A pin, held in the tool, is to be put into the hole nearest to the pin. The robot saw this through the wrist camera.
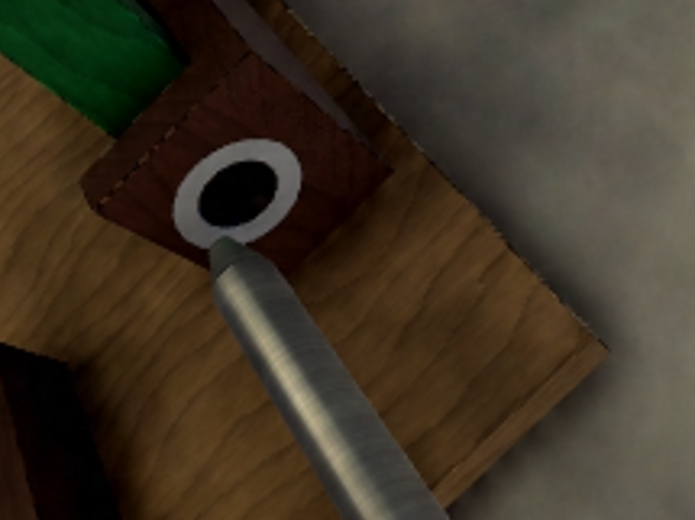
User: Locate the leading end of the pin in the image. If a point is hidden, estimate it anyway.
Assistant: (220, 245)
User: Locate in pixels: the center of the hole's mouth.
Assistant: (238, 195)
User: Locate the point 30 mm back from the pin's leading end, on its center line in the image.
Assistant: (327, 413)
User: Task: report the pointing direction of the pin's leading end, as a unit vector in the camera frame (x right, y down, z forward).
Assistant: [-0.52, -0.56, 0.64]
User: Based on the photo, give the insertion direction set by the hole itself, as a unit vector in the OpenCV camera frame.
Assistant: [-0.51, -0.57, 0.65]
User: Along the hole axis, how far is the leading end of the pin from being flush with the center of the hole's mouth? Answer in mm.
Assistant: 14.0 mm
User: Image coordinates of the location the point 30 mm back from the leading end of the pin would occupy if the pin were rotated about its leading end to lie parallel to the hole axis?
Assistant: (323, 415)
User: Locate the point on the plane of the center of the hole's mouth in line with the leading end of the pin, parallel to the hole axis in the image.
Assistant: (183, 184)
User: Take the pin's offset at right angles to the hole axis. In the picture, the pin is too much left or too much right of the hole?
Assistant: Too much left
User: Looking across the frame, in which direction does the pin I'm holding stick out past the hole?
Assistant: To the left.
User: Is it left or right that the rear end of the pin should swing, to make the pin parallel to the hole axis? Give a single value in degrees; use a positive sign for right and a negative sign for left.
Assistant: -0.9
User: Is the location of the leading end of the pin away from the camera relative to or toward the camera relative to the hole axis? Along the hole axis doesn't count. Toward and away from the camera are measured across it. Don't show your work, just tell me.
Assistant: toward
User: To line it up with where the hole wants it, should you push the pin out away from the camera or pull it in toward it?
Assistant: Push out
